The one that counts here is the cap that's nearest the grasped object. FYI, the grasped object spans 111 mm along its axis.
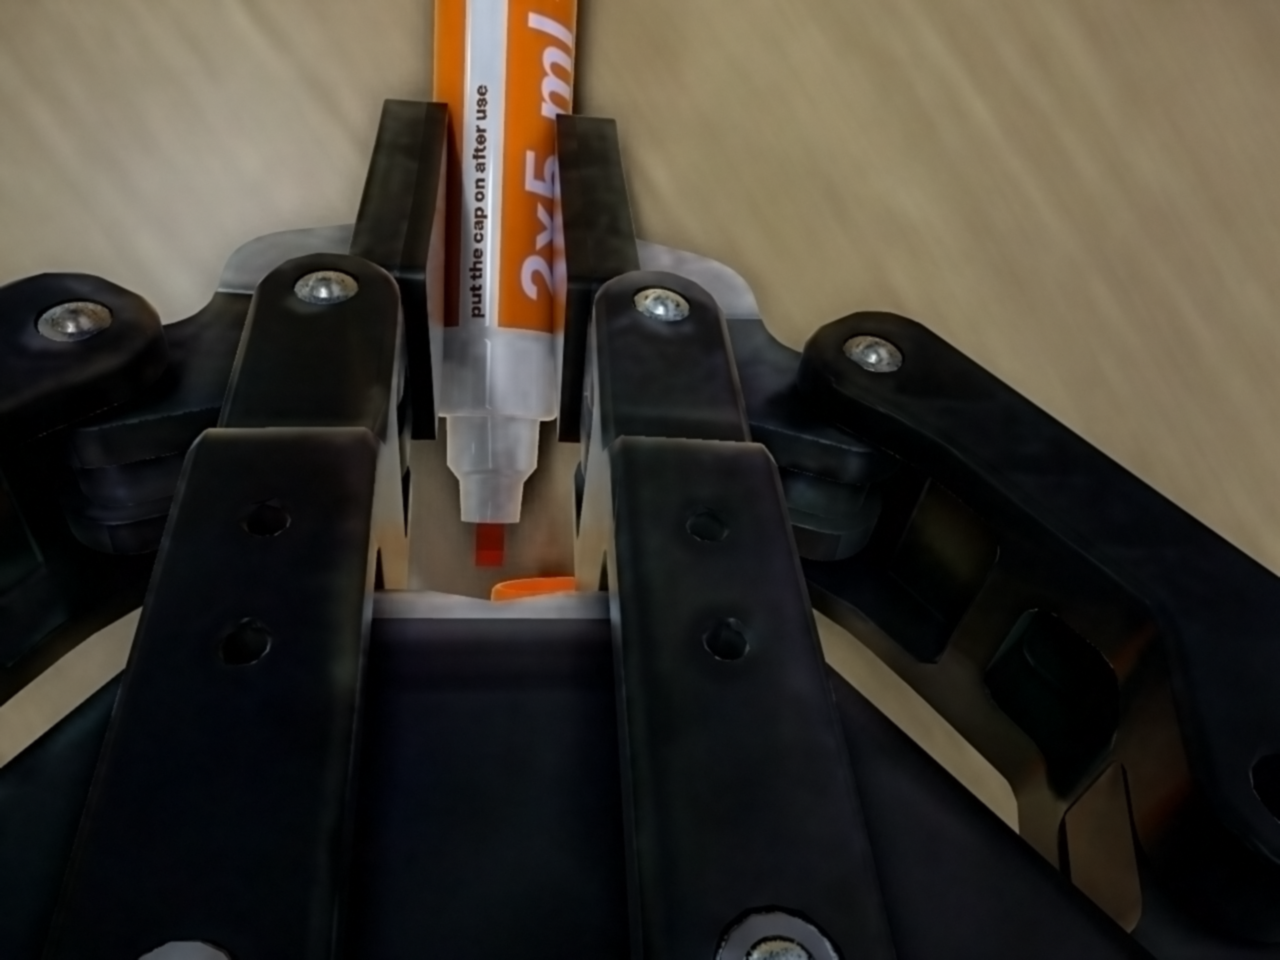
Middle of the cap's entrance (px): (551, 584)
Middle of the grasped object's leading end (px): (488, 567)
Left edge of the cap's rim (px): (500, 586)
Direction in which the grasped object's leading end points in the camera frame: [-0.04, 1.00, 0.02]
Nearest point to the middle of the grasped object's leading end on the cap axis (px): (551, 566)
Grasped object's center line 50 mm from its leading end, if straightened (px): (480, 173)
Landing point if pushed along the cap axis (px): (489, 585)

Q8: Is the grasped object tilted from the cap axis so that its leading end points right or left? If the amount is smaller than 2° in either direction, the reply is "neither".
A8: Left

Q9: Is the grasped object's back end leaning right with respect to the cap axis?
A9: Yes

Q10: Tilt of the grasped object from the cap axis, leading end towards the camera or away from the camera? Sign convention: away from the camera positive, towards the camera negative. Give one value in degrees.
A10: 0.5

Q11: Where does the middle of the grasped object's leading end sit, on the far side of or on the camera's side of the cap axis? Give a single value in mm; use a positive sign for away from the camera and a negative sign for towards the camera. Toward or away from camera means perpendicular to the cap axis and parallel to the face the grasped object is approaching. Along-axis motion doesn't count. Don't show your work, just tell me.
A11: 1.5
